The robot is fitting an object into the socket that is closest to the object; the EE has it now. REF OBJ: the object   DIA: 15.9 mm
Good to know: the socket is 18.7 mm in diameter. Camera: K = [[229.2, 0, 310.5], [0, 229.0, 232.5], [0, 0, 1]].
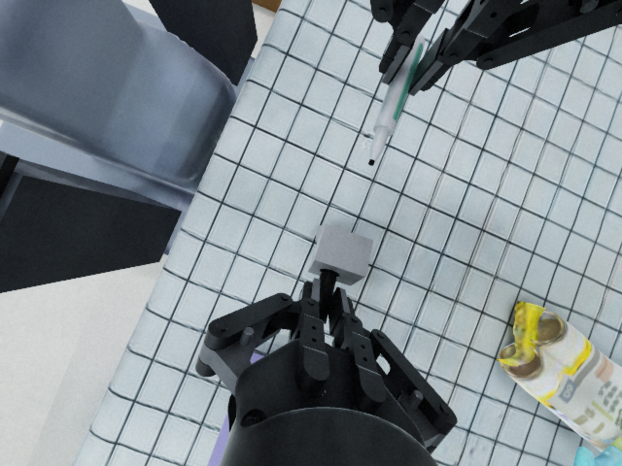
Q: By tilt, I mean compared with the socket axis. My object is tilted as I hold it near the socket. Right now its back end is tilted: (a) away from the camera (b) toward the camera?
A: b
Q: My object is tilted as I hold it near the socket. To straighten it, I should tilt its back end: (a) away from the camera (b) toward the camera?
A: a
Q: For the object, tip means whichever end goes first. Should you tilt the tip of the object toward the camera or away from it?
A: toward
